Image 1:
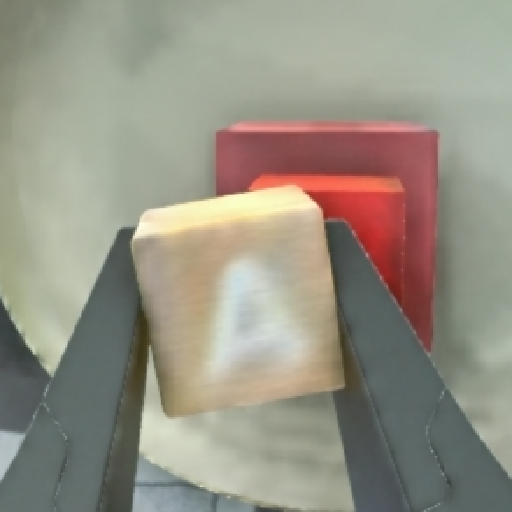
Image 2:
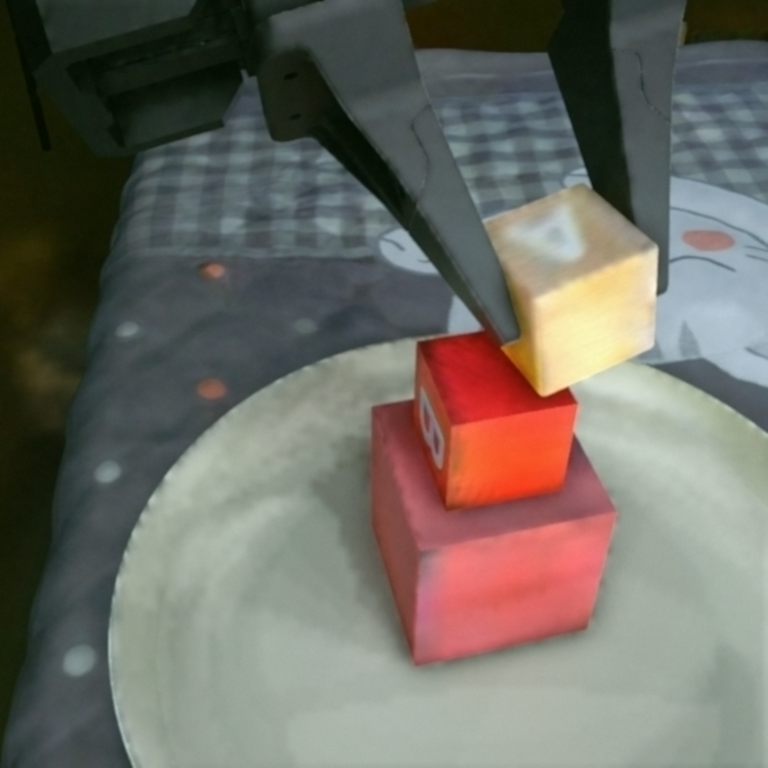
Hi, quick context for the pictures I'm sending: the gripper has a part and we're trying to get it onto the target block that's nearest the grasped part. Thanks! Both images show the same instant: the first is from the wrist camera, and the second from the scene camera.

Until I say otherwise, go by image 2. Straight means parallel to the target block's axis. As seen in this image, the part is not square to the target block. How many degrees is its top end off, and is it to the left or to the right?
9 degrees, to the left
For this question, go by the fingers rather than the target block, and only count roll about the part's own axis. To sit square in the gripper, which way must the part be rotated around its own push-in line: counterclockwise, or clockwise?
It must be rotated clockwise, by 8 degrees.
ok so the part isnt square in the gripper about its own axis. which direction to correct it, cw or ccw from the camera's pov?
cw
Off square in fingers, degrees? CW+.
-8°
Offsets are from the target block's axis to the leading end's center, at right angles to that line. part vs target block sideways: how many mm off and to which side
15.0 mm, right
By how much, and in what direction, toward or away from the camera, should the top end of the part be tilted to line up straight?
4° away from the camera
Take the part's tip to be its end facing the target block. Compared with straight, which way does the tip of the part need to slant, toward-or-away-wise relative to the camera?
Toward the camera
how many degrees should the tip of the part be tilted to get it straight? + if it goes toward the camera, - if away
+4°
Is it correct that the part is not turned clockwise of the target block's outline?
Yes
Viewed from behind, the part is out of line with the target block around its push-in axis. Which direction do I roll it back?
Clockwise
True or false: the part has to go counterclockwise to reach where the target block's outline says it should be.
False.
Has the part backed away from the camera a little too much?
Yes
